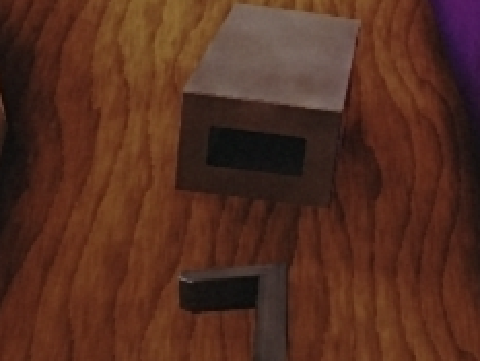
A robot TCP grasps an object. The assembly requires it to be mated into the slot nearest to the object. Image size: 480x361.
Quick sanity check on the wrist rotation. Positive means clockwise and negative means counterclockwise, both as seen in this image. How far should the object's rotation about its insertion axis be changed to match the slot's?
5°

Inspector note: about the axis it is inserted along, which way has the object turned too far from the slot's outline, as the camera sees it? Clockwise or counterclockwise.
counterclockwise

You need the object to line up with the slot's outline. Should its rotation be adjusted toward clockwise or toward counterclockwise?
It should be adjusted toward clockwise.

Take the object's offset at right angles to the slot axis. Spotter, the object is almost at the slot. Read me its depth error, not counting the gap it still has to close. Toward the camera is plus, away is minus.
+3.0 mm

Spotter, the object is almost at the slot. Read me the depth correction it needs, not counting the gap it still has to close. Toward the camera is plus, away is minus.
-3.0 mm

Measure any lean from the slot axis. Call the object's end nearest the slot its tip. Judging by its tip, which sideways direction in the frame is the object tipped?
Left

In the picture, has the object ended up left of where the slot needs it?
No

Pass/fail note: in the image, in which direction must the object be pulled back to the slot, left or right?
Left

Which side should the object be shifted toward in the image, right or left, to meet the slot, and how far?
Left, 3.3 mm
